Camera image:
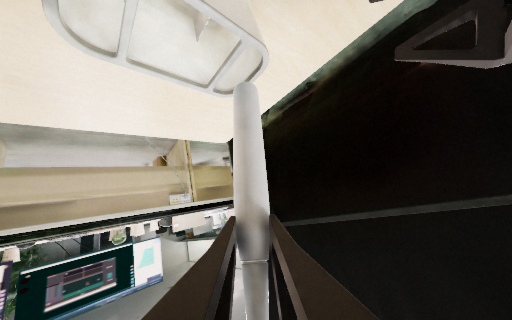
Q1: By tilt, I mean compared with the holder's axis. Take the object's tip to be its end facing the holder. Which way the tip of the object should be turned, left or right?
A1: It should be turned to the left.
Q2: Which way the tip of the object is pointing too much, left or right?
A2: It points too much to the right.
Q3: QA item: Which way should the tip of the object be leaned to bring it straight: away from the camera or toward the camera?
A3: The tip should be leaned 14° toward the camera.
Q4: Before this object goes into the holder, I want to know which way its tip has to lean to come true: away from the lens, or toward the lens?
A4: Toward the lens
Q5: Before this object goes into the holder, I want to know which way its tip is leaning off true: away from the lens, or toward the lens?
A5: Away from the lens
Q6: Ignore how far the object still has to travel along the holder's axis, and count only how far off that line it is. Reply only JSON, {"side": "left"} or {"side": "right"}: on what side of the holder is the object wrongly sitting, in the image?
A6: {"side": "right"}
